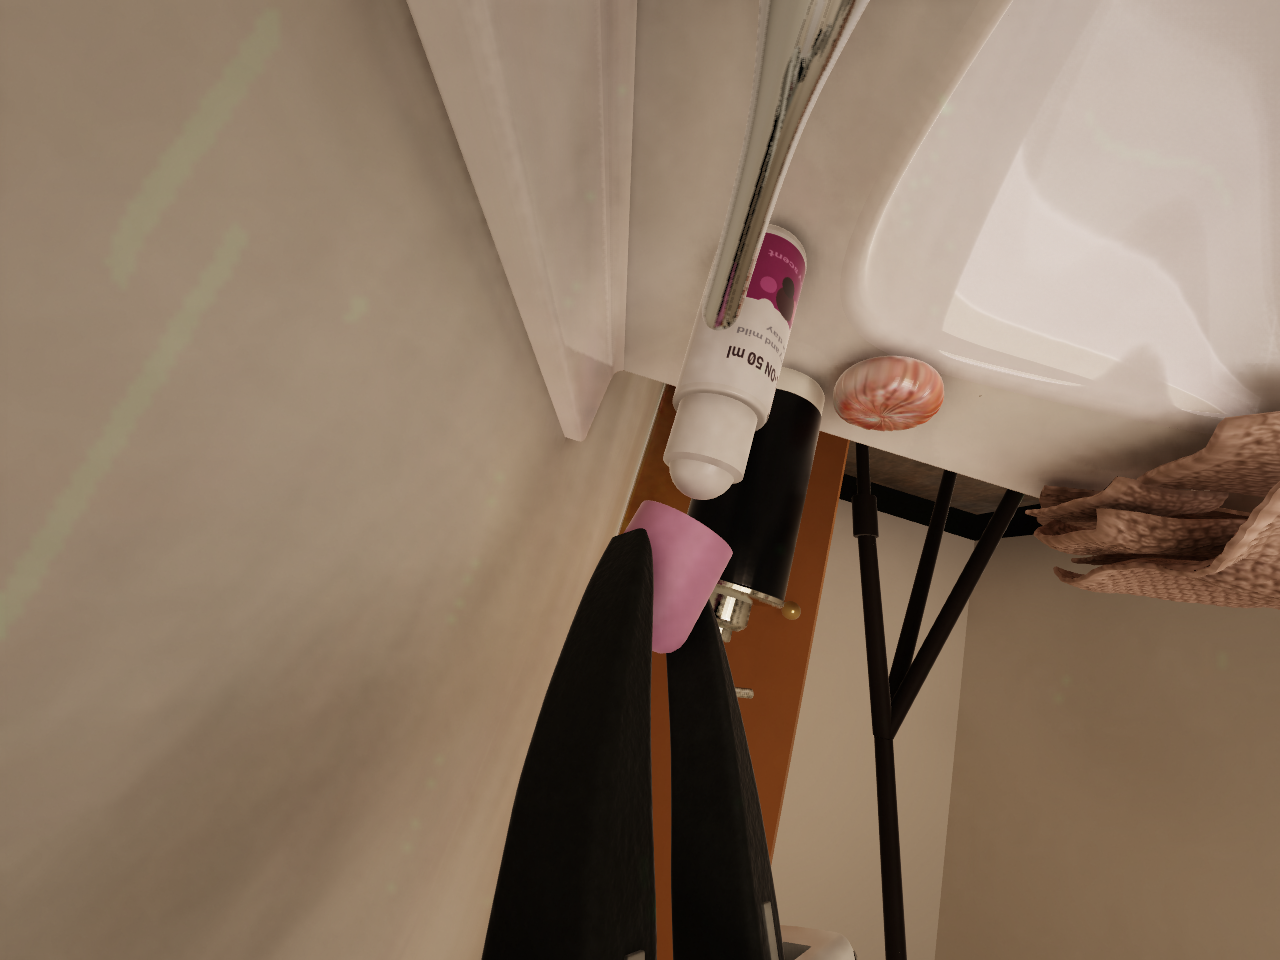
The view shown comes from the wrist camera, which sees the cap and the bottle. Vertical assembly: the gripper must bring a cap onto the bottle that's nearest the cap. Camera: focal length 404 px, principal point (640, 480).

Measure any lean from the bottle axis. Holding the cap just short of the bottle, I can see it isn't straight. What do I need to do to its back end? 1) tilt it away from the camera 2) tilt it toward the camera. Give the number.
1
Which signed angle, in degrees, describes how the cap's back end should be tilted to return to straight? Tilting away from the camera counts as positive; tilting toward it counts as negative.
+4°
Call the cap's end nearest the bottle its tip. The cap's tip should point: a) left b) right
a
